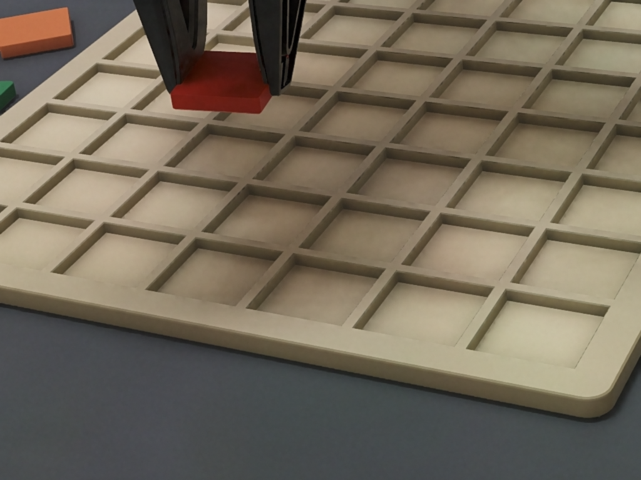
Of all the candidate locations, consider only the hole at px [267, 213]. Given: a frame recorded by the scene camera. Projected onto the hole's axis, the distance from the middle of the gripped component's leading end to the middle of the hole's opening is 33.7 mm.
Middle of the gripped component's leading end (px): [232, 89]
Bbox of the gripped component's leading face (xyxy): [171, 65, 291, 114]
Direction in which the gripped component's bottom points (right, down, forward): [0.11, 0.83, 0.54]
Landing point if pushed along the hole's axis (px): [249, 197]

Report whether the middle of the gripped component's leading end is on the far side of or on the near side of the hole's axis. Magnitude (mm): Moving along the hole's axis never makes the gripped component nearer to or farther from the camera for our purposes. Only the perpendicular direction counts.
10.6 mm to the far side

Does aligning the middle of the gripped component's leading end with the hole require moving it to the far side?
No

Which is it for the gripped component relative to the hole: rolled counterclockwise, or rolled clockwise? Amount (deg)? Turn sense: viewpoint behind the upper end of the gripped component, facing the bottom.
8° counterclockwise

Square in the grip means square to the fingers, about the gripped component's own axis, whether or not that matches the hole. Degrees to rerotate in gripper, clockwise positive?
-7°

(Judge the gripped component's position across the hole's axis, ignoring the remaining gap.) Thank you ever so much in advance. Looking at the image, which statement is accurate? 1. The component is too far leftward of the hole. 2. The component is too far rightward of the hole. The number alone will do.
1

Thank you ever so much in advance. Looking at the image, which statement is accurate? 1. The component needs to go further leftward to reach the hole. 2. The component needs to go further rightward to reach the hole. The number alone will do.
2

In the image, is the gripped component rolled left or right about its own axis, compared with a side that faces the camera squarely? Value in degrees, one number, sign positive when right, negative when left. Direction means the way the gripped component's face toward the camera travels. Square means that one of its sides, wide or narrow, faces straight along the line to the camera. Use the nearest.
-25

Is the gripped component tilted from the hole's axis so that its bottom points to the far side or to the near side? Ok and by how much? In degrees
1° to the far side

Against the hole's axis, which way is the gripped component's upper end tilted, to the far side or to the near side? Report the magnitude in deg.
1° to the near side
